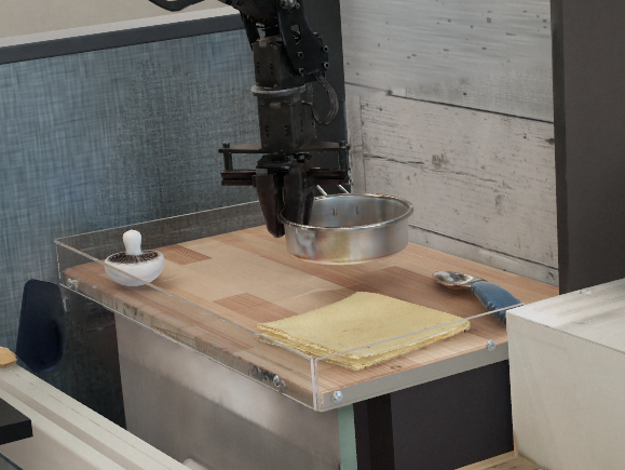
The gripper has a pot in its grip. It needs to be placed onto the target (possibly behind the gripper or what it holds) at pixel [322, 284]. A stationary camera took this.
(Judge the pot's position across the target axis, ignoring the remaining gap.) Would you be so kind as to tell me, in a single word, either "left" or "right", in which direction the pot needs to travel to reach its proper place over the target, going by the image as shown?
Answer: left
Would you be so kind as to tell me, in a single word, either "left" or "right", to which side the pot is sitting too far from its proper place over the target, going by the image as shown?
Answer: right
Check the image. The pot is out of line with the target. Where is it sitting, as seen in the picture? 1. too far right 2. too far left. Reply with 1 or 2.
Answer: 1
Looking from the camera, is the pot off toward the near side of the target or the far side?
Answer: Near side
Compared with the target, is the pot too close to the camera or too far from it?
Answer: Too close
